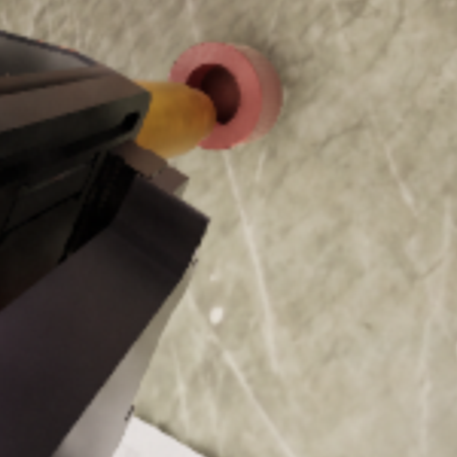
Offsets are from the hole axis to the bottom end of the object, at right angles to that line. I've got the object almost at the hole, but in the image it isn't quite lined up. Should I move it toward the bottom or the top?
top
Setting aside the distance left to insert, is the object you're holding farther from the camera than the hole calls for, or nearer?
Farther
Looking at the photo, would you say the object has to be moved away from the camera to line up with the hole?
No
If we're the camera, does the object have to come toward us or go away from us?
toward us
